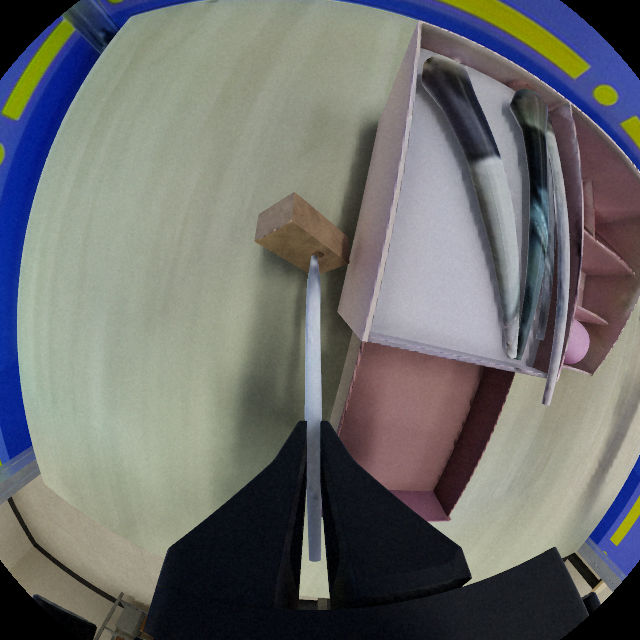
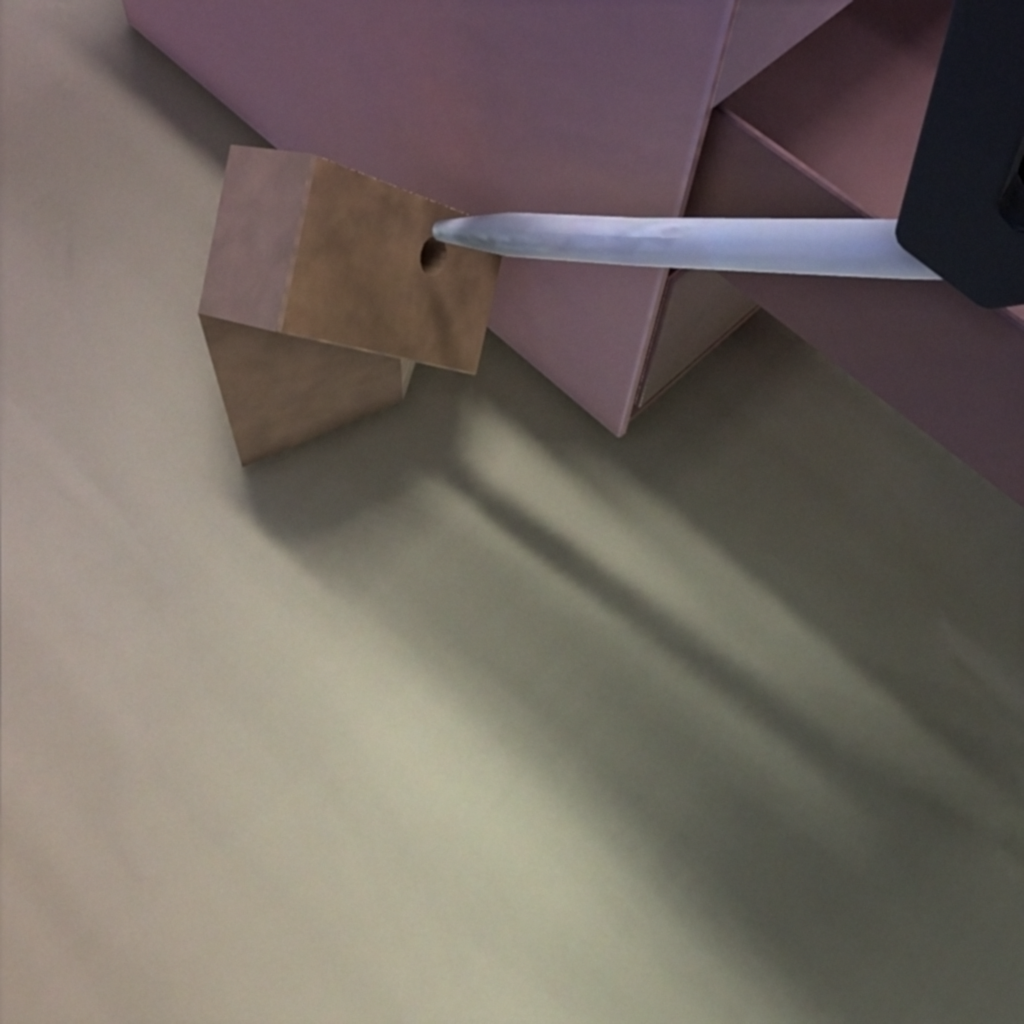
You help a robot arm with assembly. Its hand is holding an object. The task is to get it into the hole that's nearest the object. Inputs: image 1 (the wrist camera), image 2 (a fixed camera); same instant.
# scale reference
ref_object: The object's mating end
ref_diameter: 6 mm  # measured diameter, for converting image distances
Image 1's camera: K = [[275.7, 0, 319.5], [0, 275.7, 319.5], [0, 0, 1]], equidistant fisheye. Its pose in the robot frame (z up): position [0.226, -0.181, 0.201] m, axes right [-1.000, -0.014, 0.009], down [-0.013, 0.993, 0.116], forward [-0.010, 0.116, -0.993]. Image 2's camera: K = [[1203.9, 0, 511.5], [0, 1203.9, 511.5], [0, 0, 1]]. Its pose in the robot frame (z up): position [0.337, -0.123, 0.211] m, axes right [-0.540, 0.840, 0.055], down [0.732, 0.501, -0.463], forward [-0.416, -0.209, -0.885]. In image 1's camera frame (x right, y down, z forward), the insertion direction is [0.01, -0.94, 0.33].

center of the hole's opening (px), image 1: [318, 254]
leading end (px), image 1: [314, 257]
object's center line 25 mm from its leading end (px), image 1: [313, 298]
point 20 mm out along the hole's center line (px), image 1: [317, 286]
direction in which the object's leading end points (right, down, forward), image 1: [0.00, -0.91, 0.42]
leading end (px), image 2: [439, 230]
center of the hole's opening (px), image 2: [433, 256]
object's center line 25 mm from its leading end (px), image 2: [557, 234]
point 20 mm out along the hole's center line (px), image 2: [525, 271]
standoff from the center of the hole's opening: 0.66 cm
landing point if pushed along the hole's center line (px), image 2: [409, 226]
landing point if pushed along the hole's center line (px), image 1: [314, 246]

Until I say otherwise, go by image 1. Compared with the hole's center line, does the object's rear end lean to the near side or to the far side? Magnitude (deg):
6° to the near side

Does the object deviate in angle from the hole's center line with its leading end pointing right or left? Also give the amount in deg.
1° left

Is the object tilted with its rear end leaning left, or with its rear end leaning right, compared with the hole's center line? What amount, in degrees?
1° right

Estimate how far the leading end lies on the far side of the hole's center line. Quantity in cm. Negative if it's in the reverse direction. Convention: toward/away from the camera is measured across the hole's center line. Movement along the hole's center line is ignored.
-0.79
